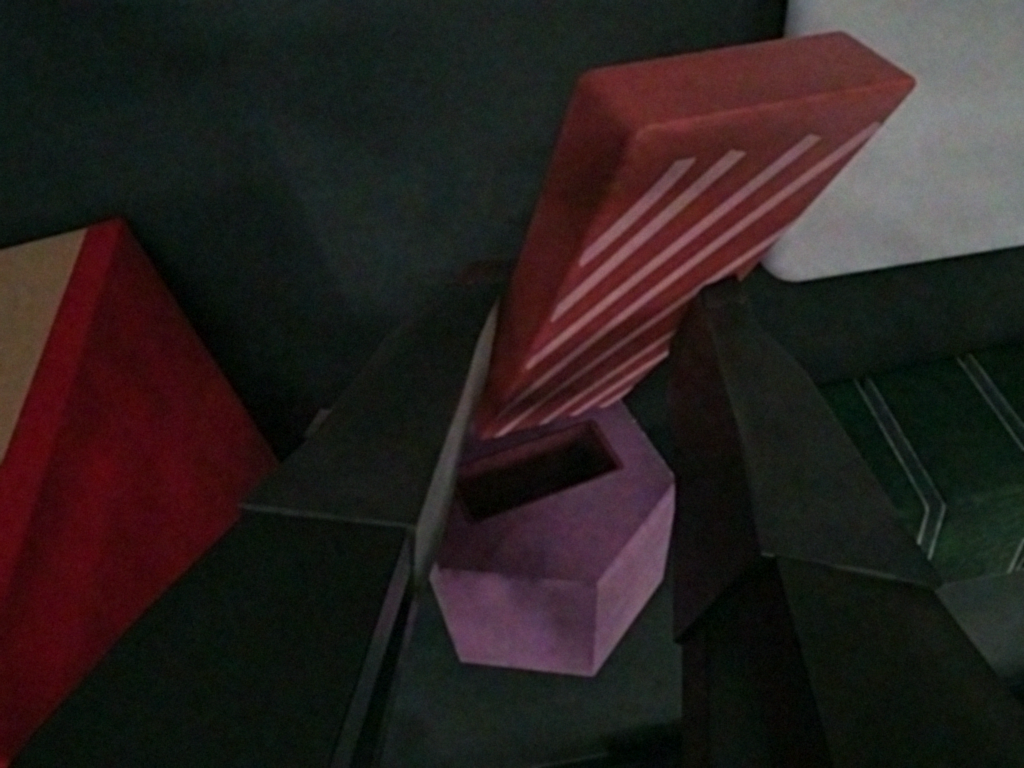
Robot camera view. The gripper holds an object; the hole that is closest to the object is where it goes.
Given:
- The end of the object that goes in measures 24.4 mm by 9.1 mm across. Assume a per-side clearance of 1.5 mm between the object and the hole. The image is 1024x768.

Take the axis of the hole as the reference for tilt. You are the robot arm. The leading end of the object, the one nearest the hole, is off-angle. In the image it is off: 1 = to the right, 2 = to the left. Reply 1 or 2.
2
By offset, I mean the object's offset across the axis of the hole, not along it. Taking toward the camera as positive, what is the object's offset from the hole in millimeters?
-3.3 mm
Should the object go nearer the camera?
Yes
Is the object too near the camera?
No
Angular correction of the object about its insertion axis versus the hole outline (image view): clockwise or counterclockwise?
counterclockwise
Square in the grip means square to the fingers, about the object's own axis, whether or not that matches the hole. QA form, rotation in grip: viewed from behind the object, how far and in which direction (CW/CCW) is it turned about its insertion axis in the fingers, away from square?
26° CCW
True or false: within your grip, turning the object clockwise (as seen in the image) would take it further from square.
False
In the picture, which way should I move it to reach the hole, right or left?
left
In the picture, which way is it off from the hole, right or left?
right
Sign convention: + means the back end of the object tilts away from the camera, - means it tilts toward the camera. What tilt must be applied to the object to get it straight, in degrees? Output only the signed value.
+26
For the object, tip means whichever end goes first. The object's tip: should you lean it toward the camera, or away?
toward
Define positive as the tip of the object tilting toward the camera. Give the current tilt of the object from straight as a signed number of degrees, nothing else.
-26
